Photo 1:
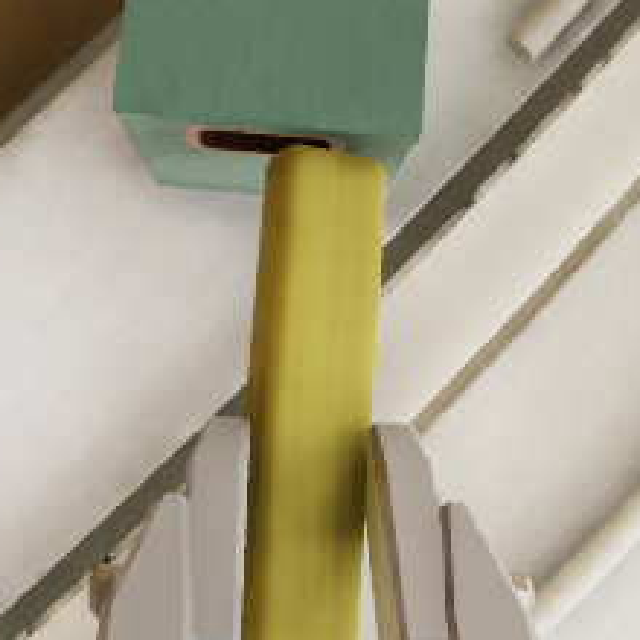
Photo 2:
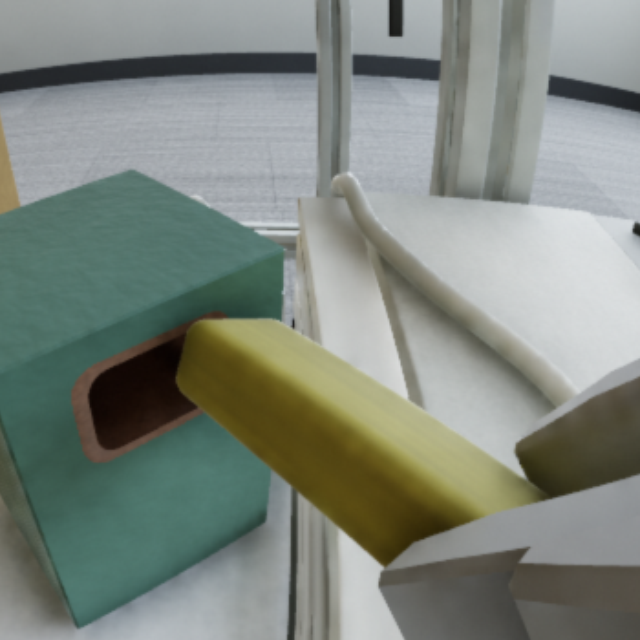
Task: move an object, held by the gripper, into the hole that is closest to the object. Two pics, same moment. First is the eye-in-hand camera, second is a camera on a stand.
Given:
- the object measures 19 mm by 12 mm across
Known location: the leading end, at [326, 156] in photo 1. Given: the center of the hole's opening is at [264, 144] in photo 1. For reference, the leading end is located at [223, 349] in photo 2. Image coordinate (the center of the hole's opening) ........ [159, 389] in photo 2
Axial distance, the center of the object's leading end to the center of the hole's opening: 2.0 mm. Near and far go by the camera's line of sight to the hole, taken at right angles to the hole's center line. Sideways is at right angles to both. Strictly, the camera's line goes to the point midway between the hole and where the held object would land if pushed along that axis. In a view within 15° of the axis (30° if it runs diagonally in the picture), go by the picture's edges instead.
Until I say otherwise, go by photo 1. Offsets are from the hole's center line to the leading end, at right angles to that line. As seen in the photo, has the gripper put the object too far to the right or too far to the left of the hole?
It has put it too far to the right.
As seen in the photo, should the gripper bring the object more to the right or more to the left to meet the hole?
It should bring it more to the left.
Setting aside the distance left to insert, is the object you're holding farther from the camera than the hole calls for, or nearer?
Nearer
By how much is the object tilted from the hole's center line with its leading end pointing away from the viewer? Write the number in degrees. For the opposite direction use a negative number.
5
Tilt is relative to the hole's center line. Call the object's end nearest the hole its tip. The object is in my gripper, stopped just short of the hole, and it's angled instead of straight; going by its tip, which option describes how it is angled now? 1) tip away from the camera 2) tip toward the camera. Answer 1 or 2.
1
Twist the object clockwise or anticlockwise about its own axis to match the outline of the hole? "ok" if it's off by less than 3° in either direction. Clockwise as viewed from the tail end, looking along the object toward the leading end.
anticlockwise
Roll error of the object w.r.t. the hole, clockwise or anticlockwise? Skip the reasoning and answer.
clockwise
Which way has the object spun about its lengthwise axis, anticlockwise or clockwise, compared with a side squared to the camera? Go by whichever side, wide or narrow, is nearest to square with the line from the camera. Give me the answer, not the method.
clockwise
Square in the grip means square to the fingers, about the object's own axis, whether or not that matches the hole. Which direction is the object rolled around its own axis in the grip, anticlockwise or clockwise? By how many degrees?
21° clockwise
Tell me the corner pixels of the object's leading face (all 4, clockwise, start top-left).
[264, 154], [291, 138], [390, 158], [359, 172]
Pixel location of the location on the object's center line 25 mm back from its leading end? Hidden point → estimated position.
[316, 302]
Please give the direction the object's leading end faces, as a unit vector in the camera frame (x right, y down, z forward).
[0.07, -0.93, 0.36]
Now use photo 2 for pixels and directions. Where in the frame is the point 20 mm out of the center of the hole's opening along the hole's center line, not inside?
[239, 469]
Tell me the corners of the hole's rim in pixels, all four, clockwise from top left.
[84, 379], [218, 318], [220, 396], [100, 457]
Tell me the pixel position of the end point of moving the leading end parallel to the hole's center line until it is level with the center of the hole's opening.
[215, 343]
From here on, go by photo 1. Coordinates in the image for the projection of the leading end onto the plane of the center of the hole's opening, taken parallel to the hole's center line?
[327, 145]
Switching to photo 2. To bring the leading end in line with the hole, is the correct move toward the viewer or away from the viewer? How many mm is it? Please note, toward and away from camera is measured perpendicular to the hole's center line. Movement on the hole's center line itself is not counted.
2.8 mm toward
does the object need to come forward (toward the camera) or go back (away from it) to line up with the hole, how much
forward, 2.8 mm
